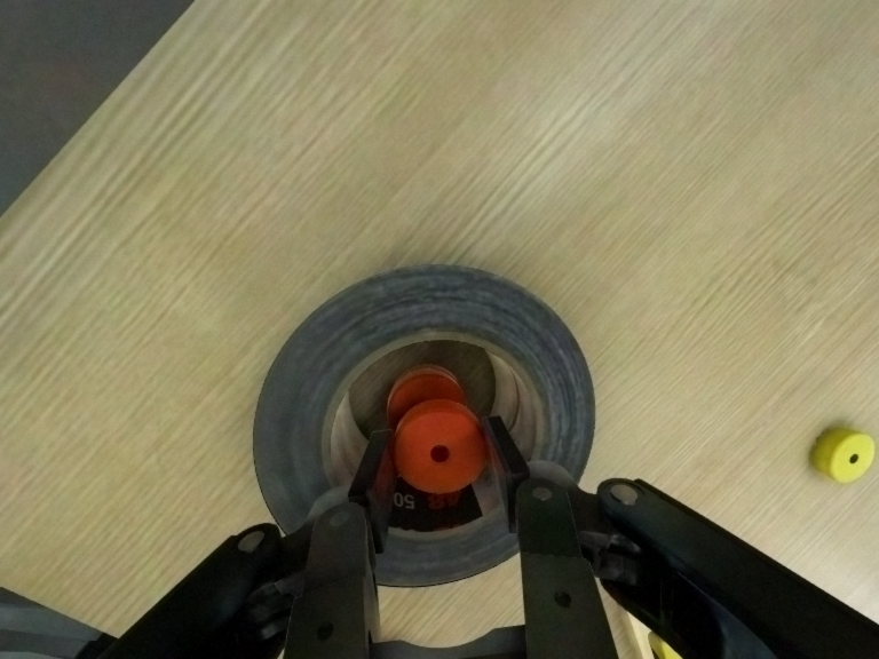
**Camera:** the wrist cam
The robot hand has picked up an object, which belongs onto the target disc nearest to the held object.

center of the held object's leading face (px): (439, 439)
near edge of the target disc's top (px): (417, 376)
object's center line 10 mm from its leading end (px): (439, 453)
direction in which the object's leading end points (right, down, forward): [-0.02, -0.19, 0.98]
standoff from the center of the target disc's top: 12 mm
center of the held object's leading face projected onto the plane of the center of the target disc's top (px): (435, 425)
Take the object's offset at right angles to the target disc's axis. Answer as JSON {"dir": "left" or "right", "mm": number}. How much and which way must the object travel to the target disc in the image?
{"dir": "left", "mm": 2}
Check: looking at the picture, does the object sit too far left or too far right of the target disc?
Too far right
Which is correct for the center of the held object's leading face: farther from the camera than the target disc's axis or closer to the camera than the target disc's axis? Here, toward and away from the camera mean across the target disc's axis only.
farther
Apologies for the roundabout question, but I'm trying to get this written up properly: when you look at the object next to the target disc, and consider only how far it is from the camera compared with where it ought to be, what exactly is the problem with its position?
It's too far from the camera
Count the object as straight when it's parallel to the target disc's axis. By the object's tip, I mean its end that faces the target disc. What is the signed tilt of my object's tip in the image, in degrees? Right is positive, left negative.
8°
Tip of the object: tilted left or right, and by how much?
Right by 8°
